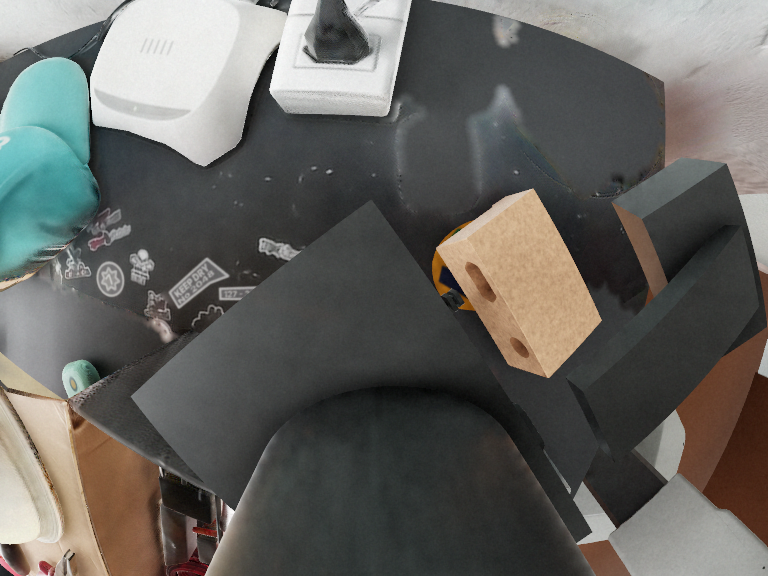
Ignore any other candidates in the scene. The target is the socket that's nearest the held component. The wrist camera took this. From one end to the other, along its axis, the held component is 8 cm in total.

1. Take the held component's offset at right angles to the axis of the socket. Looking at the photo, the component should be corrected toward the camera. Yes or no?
No
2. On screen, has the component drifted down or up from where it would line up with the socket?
Up
